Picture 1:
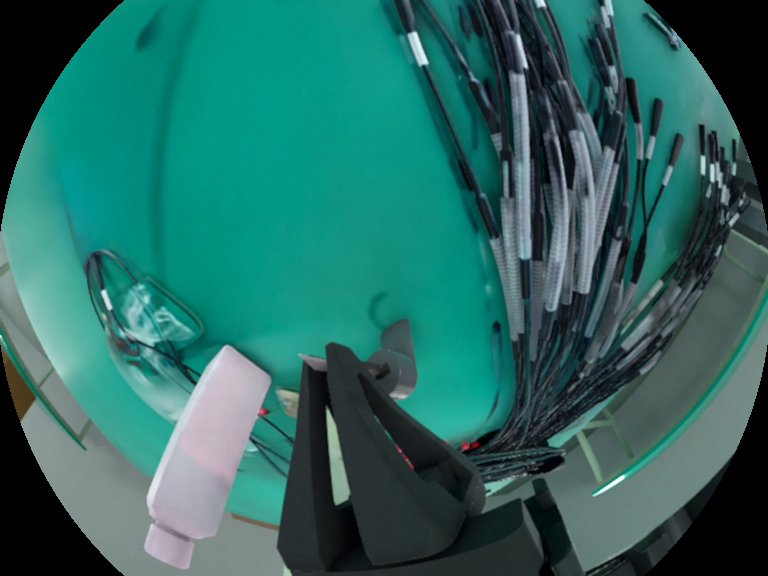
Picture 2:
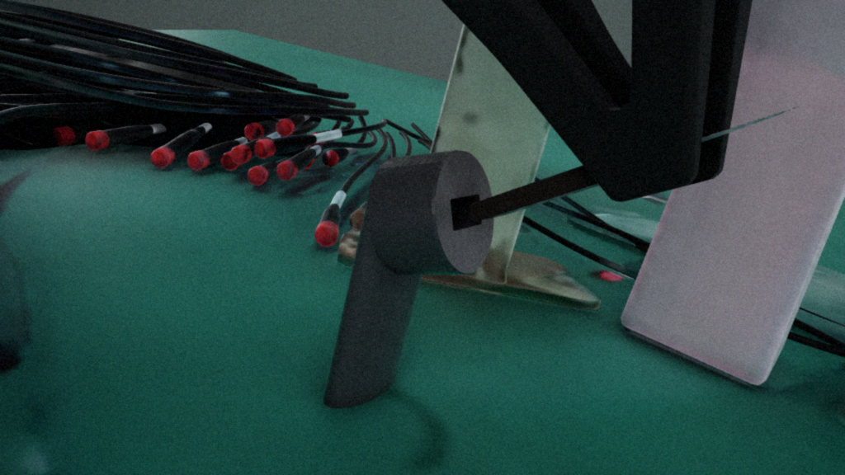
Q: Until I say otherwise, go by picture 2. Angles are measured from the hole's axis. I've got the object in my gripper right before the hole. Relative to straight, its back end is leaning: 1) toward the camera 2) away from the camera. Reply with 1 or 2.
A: 1
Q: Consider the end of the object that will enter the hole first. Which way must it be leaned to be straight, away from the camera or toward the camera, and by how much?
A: Toward the camera, 12°
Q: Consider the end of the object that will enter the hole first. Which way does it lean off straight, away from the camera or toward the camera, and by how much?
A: Away from the camera, 12°
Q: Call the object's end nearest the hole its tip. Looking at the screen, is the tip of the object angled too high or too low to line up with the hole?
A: Too low
